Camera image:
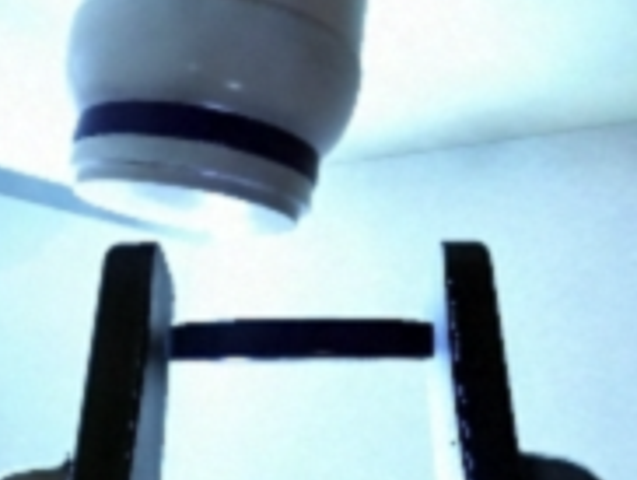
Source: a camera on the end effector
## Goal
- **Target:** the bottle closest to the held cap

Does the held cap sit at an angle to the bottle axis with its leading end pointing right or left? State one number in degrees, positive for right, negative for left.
-8

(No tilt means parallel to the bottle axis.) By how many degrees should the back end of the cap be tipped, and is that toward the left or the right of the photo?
8°, toward the left.

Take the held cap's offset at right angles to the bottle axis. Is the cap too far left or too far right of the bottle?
right

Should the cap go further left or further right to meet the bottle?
left

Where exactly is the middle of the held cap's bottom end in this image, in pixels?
(304,325)

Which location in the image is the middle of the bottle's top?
(186,211)

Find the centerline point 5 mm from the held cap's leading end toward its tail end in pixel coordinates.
(303,362)

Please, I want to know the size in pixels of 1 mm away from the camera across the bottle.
1.3

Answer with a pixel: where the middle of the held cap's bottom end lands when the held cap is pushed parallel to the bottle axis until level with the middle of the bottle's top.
(316,230)
